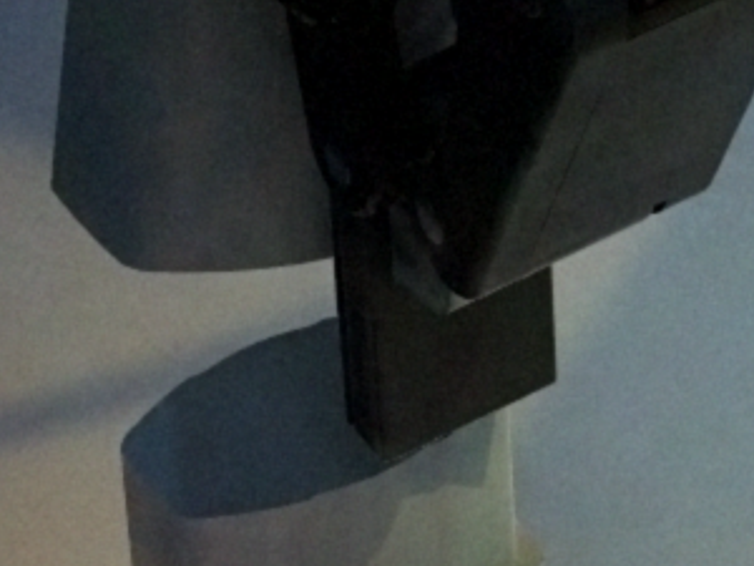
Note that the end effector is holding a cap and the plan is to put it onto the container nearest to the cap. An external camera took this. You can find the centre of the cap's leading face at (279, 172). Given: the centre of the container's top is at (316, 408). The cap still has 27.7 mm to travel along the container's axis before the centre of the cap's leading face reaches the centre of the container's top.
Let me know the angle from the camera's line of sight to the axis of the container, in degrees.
49°
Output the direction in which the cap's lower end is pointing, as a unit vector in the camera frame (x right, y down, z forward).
[-0.14, 0.78, 0.61]
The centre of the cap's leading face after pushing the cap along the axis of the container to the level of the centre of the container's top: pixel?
(293, 380)
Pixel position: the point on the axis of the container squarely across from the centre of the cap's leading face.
(303, 200)
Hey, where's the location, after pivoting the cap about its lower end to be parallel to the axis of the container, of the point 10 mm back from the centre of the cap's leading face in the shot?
(274, 94)
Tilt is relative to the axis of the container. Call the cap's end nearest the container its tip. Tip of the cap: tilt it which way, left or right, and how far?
8° to the right
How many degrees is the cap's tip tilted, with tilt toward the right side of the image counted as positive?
-8°
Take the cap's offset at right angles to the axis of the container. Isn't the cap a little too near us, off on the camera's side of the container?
No
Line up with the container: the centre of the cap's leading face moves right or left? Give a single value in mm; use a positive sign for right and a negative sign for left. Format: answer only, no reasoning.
2.2
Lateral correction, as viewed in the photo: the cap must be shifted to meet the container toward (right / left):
Right
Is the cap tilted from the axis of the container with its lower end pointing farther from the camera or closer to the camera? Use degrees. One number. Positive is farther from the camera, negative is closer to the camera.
-3
